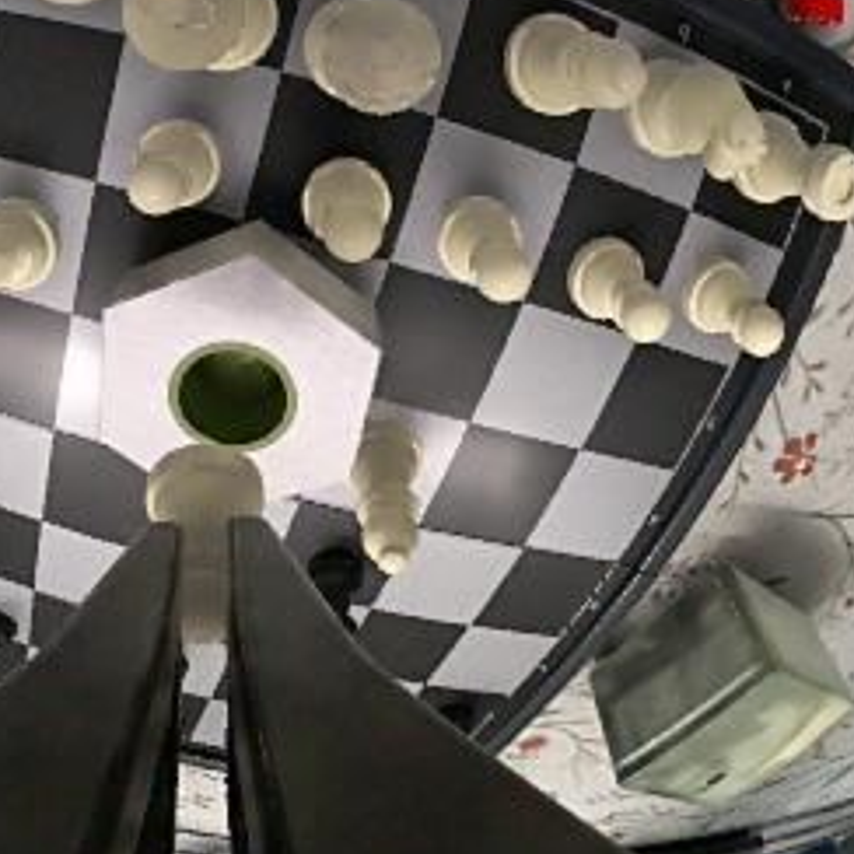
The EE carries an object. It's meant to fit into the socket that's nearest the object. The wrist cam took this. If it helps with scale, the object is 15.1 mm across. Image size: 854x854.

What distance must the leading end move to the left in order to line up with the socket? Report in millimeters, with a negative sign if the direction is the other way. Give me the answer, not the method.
-1.0
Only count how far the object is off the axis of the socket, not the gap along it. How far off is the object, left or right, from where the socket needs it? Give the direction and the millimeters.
1.0 mm left
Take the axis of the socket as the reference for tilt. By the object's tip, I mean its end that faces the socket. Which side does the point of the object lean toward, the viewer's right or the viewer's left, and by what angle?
The viewer's left, 9°
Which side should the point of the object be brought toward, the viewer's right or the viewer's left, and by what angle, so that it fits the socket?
The viewer's right, 9°
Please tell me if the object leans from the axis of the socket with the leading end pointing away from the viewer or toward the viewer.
toward
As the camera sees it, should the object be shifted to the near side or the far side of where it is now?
the far side
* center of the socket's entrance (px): (232,399)
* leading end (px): (205,485)
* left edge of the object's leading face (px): (147,478)
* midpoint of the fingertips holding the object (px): (204,566)
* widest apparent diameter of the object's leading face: 116 px
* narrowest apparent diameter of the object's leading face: 81 px
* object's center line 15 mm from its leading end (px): (204,575)
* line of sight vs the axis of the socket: 32°
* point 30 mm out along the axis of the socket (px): (206,514)
